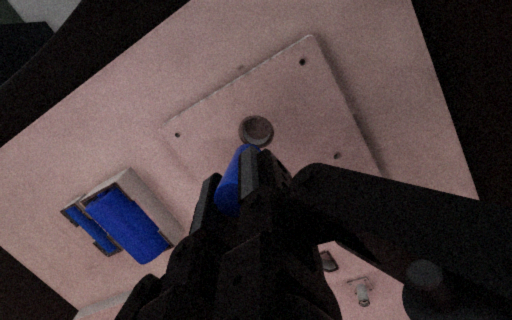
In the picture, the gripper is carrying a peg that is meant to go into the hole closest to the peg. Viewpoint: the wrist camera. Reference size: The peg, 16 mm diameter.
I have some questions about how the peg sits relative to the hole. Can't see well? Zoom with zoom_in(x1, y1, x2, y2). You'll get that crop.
zoom_in(170, 100, 310, 240)
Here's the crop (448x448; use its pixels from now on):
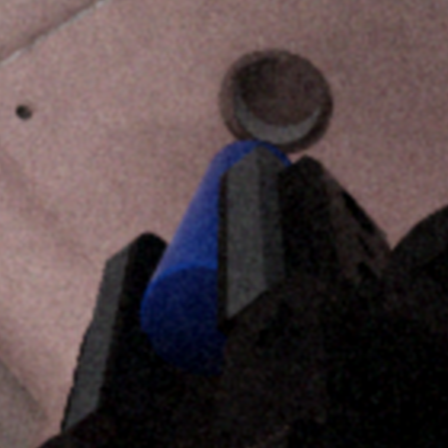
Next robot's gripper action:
Tilt the peg's rear end 7.5° away from the camera, pivoting on its leading end. Shift the peg 0.33 cm toward the camera. Then guide it straight in.
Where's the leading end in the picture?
(252, 182)
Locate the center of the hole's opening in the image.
(275, 105)
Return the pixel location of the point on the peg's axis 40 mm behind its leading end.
(215, 287)
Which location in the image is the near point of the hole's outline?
(288, 65)
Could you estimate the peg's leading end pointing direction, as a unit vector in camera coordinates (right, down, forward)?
[0.10, -0.35, 0.93]
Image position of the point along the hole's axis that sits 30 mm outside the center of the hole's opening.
(253, 175)
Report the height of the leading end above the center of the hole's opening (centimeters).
2.67 cm
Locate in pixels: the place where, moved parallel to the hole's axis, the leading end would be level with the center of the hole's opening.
(271, 120)
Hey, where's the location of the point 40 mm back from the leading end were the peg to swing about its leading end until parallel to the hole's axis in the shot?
(208, 320)
